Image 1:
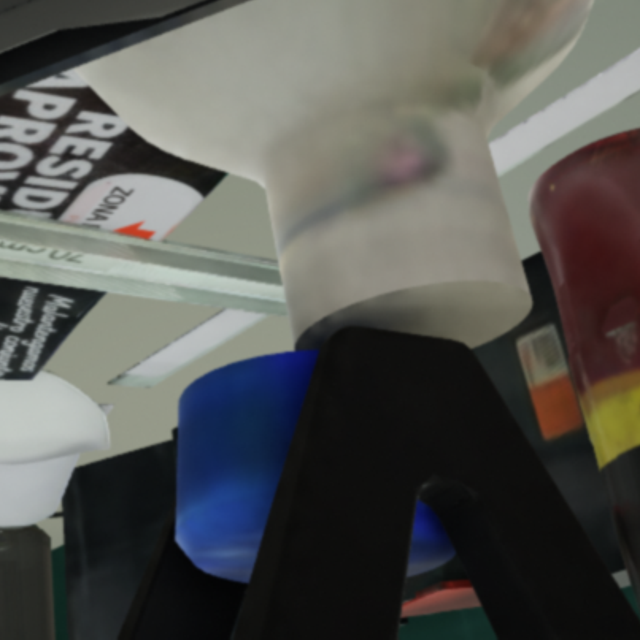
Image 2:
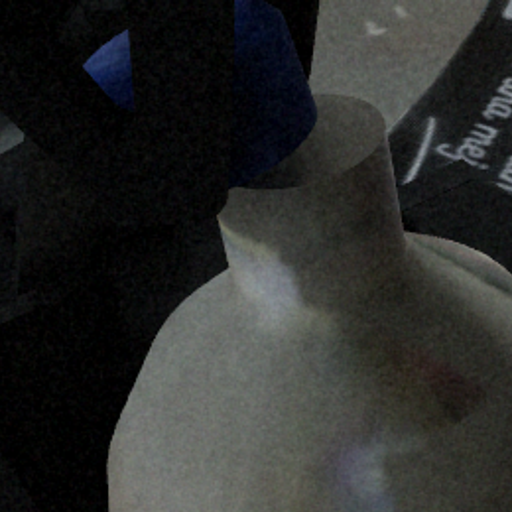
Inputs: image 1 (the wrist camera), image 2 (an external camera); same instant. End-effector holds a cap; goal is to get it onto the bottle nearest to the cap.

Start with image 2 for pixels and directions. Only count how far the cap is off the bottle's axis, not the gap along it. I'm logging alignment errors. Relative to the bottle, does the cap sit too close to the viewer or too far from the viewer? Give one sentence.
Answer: It sits too close to the viewer.
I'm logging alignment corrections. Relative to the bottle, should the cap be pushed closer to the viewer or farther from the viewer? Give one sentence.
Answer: It should be pushed farther from the viewer.
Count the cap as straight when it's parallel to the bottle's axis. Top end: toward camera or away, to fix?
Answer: toward
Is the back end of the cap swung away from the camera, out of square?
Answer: Yes
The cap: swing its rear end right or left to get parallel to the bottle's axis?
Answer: right
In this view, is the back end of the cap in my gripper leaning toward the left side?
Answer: Yes
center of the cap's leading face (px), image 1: (317, 405)
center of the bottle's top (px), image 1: (413, 329)
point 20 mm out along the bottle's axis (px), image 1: (460, 531)
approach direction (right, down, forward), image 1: [-0.17, -0.88, 0.44]
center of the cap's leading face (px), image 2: (212, 147)
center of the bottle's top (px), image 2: (293, 139)
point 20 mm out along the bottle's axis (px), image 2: (265, 3)
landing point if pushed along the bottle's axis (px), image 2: (219, 176)
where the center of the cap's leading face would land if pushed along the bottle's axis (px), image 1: (310, 363)
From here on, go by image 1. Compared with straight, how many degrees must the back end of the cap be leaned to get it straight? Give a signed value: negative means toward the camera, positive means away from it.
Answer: +6°
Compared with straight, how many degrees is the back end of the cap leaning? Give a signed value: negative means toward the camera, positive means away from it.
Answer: -6°
